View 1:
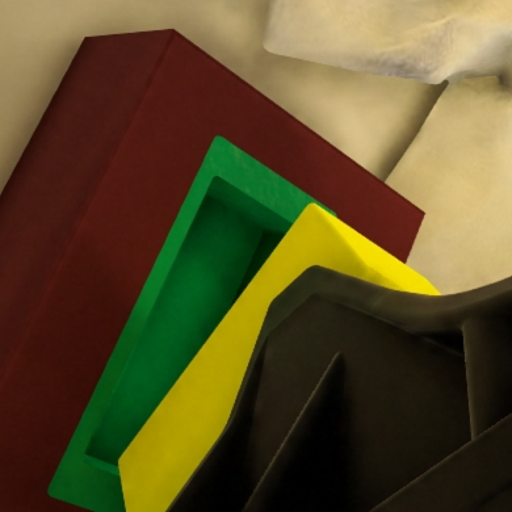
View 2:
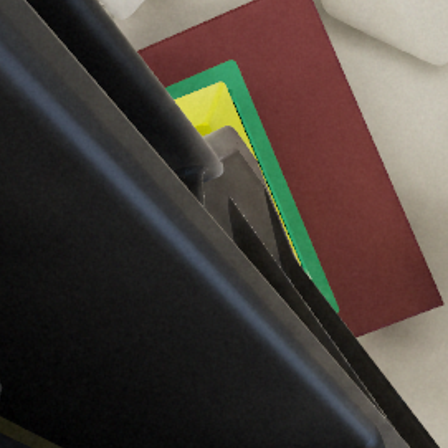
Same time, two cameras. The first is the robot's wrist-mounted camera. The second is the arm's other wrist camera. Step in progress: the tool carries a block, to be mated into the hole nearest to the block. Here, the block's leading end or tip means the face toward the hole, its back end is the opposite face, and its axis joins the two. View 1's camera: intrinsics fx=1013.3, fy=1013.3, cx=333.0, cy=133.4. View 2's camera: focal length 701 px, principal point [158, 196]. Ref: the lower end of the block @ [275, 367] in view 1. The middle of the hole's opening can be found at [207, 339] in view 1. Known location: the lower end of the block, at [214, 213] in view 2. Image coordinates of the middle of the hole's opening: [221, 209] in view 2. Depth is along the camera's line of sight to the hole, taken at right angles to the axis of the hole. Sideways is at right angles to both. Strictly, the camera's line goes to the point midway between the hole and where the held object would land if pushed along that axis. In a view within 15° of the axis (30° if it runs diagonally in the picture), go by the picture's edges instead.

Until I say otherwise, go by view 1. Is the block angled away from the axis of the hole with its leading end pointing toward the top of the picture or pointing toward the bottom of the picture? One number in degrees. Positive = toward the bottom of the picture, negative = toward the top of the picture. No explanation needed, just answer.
-21

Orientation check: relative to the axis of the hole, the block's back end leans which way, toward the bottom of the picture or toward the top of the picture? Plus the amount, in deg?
down, 21 degrees

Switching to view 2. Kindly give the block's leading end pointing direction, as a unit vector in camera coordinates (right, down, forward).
[0.18, -0.41, 0.90]

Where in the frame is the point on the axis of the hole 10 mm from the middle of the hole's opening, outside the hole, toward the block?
[219, 208]

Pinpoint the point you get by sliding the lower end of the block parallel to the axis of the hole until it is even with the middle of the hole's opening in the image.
[218, 215]

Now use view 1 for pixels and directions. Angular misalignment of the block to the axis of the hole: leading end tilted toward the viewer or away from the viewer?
away

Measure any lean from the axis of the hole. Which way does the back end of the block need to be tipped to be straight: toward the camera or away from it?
The back end needs to be tipped away from the camera.

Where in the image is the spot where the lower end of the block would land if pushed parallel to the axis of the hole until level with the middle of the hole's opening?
[201, 343]

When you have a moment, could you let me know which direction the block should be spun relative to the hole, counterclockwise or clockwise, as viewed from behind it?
Counterclockwise

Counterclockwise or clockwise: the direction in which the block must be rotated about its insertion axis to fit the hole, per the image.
counterclockwise

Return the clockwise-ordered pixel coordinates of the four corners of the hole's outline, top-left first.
[214, 173], [315, 237], [200, 506], [80, 461]

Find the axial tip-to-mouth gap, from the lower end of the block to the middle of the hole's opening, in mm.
24.4 mm

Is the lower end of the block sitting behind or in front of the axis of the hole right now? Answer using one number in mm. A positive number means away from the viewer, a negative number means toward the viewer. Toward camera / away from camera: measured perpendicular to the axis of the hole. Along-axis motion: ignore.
-1.2

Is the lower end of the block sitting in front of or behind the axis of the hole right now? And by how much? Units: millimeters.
in front, 1.2 mm

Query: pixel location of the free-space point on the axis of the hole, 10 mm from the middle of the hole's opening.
[236, 349]

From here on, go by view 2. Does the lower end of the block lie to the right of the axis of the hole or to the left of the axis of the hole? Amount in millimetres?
left, 0.6 mm
